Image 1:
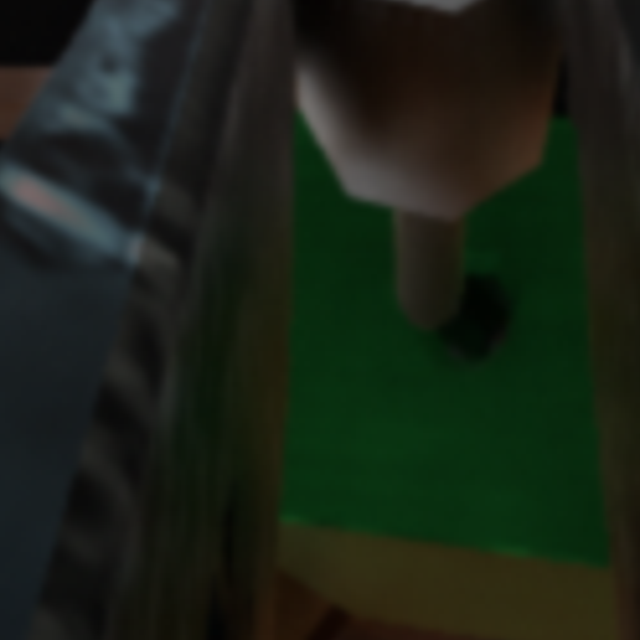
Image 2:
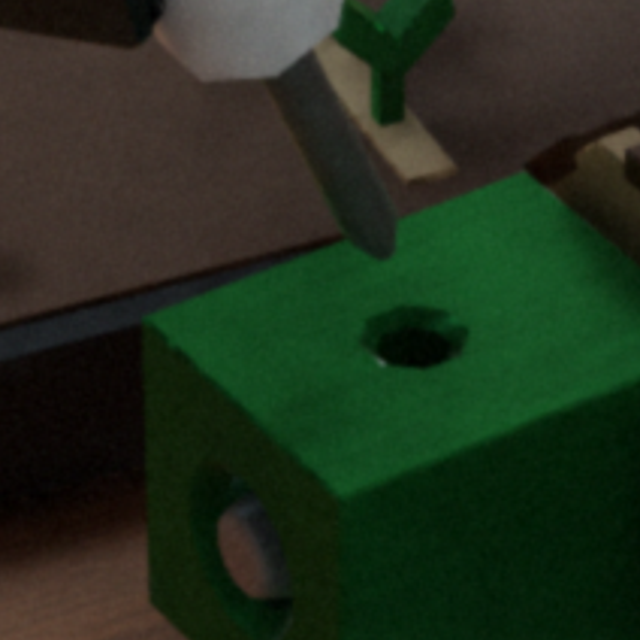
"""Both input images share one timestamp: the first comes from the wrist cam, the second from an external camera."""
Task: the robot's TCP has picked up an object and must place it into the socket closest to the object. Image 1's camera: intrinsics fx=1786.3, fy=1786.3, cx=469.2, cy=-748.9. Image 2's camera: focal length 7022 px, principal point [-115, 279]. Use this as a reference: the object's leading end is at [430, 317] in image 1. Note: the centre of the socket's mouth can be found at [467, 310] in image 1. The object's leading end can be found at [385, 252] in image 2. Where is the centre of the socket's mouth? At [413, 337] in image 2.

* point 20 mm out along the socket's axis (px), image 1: [342, 193]
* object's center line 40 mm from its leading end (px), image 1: [430, 15]
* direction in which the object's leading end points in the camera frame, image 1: [-0.01, 0.78, 0.62]
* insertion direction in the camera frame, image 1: [0.41, 0.72, 0.56]
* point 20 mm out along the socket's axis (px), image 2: [414, 119]
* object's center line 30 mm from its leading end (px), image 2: [263, 19]
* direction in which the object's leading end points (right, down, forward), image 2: [0.35, 0.56, 0.75]
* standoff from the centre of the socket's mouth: 7 mm
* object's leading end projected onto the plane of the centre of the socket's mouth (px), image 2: [385, 323]
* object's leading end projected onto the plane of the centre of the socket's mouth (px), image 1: [469, 353]
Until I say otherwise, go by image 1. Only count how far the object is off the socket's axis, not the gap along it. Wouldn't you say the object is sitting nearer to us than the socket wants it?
Yes
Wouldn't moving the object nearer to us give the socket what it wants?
No
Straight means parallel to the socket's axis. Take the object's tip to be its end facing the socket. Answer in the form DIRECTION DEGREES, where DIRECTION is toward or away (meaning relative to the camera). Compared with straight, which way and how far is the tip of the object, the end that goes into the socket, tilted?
away 19
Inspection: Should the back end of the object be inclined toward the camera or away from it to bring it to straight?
The back end should be inclined 19° away from the camera.
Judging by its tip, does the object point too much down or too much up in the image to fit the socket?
down
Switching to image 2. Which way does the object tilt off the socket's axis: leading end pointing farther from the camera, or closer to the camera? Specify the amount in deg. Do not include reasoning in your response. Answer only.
farther, 19 deg
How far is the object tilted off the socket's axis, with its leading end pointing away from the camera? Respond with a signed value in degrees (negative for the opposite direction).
19
